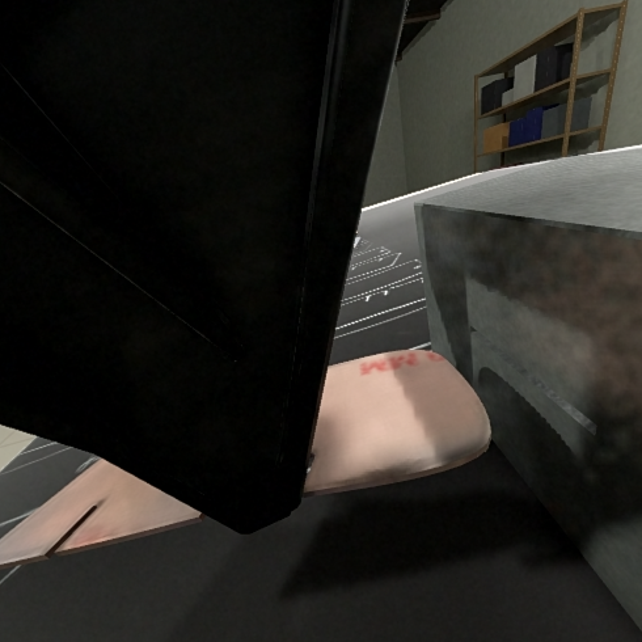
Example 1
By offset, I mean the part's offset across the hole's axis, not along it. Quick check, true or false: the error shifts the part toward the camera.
True
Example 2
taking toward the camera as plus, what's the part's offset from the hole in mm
+0.9 mm
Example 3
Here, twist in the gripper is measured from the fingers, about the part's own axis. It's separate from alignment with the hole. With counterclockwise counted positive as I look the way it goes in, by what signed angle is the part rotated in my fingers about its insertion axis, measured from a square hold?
-4°
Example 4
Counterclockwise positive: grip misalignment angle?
-4°
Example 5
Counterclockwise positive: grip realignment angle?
+4°
